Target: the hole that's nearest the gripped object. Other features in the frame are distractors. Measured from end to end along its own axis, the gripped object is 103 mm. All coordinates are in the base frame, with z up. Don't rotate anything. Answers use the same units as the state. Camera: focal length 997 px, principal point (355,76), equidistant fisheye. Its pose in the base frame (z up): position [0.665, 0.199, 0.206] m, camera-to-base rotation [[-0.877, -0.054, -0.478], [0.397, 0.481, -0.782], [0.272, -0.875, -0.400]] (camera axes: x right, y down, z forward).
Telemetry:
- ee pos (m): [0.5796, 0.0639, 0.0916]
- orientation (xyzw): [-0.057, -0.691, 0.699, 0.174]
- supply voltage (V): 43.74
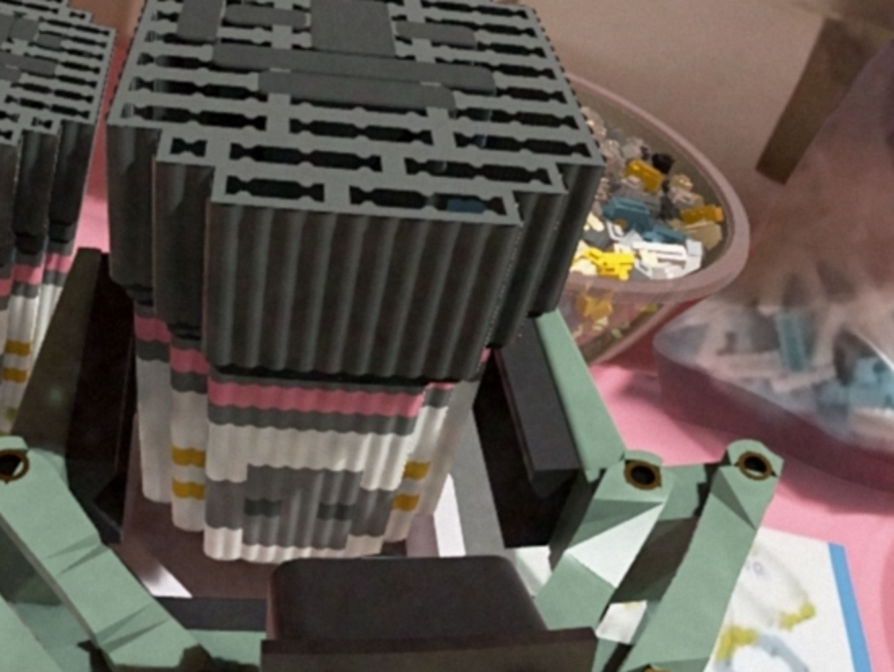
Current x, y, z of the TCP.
[0.5796, 0.0639, 0.0916]
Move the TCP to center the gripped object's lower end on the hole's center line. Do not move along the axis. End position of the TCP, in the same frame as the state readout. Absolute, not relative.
[0.5803, 0.0700, 0.0916]
